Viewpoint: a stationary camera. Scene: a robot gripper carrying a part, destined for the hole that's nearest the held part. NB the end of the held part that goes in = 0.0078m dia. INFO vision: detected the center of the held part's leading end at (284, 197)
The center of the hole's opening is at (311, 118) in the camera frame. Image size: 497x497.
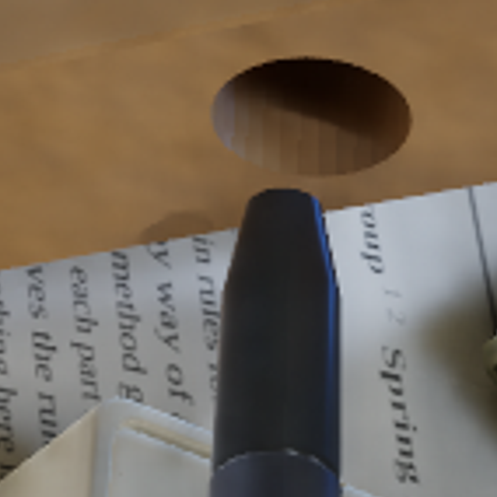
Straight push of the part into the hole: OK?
Yes. It's lined up and straight, so slide it straight in.

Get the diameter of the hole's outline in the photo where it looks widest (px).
201 px

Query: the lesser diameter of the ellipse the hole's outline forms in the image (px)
119 px

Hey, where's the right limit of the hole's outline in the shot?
(412, 123)

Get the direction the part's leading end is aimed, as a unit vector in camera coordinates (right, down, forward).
[0.08, -0.77, 0.63]

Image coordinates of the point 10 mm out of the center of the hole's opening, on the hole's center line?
(305, 243)

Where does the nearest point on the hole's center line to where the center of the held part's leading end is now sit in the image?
(308, 186)

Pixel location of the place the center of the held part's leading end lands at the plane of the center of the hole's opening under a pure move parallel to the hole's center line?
(287, 130)
